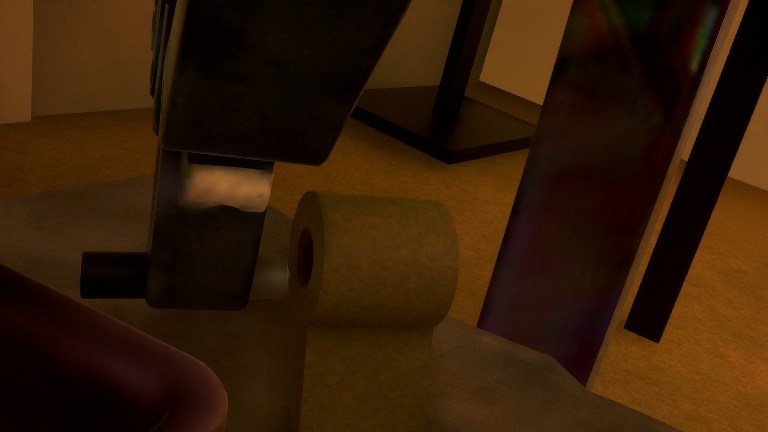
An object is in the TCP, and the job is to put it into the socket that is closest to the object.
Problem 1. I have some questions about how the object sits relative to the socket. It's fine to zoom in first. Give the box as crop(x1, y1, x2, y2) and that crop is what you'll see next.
crop(160, 160, 360, 360)
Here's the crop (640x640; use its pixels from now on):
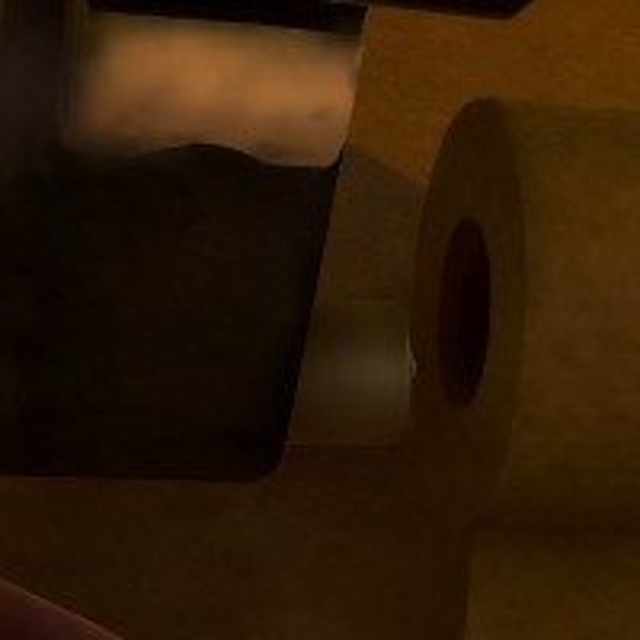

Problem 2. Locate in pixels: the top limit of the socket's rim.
x=467, y=215

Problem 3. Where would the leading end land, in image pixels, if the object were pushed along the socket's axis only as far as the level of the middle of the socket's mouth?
x=460, y=373

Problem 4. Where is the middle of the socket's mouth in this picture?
x=463, y=313

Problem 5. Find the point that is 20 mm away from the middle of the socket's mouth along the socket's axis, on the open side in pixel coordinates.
x=186, y=301

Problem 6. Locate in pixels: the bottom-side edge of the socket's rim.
x=458, y=412

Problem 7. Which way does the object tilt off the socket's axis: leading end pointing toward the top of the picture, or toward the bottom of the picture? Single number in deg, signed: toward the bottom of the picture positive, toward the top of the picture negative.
-1.4

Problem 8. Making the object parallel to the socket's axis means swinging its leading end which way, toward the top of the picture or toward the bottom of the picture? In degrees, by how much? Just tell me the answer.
1.4° down

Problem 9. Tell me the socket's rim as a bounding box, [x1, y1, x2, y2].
[437, 215, 490, 412]

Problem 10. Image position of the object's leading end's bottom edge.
x=407, y=443

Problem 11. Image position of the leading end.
x=409, y=372

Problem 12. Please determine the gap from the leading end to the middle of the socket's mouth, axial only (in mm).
3.8

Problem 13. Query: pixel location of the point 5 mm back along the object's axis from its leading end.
x=341, y=371

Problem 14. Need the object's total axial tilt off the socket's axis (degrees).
1.6
